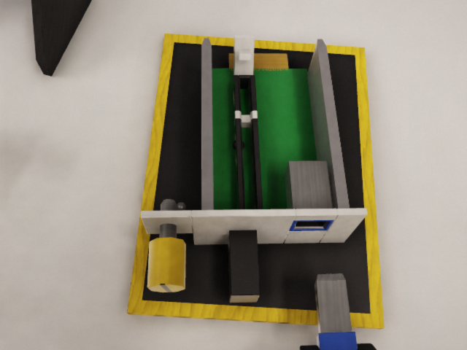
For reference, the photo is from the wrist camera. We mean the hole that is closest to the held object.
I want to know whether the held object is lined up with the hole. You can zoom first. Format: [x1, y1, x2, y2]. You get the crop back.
[250, 180, 420, 350]
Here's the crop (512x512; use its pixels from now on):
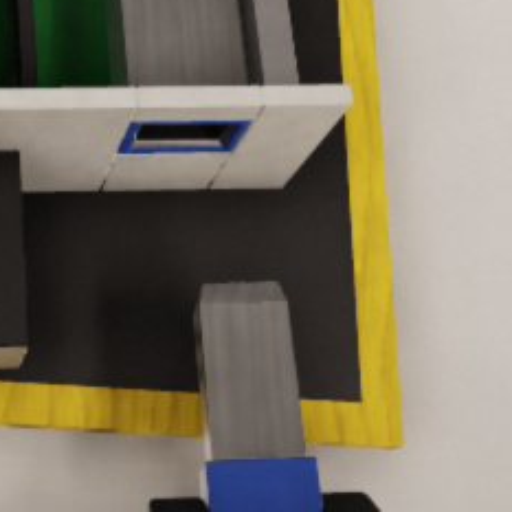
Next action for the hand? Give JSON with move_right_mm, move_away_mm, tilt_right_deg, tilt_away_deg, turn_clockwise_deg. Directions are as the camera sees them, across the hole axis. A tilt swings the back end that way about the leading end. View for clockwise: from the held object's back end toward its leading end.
{"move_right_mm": -5.1, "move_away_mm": -2.3, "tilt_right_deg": 0, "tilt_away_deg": 0, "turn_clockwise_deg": 8}
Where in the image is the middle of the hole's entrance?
(183, 138)
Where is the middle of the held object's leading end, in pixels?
(236, 288)
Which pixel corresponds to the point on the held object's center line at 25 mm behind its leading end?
(257, 480)
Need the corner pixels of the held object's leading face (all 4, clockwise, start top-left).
(198, 283), (281, 279), (274, 292), (194, 296)
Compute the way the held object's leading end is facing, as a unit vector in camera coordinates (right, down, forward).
[-0.02, -0.91, 0.42]
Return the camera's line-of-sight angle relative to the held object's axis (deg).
77.5°
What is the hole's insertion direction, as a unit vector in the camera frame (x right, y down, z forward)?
[-0.03, -0.90, 0.43]
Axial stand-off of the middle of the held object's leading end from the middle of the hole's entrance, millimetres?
21.4 mm
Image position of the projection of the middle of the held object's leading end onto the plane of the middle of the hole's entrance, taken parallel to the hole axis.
(219, 139)
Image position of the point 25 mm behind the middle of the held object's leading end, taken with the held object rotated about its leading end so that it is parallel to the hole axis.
(259, 479)
